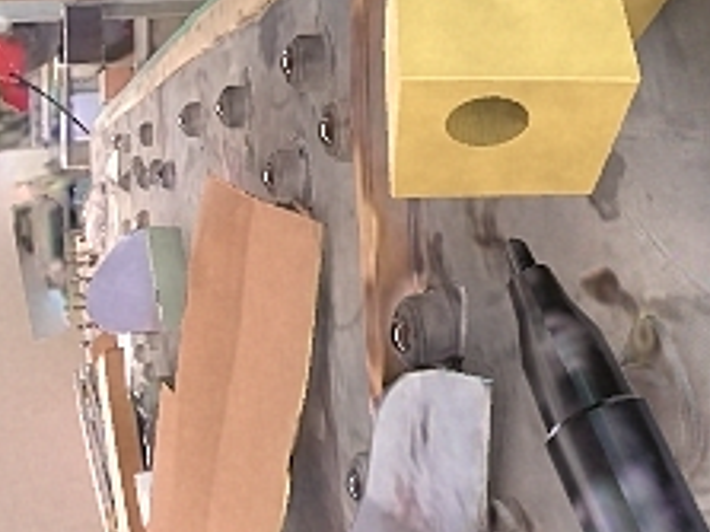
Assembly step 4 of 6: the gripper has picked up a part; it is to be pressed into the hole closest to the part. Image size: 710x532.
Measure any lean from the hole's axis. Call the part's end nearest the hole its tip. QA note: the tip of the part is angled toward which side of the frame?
Left
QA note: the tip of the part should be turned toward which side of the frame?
Right
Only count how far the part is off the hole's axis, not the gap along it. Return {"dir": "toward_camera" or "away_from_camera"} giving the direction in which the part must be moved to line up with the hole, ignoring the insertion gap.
{"dir": "away_from_camera"}
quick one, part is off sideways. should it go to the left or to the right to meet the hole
to the left
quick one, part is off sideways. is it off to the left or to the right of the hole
to the right
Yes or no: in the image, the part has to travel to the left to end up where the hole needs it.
Yes
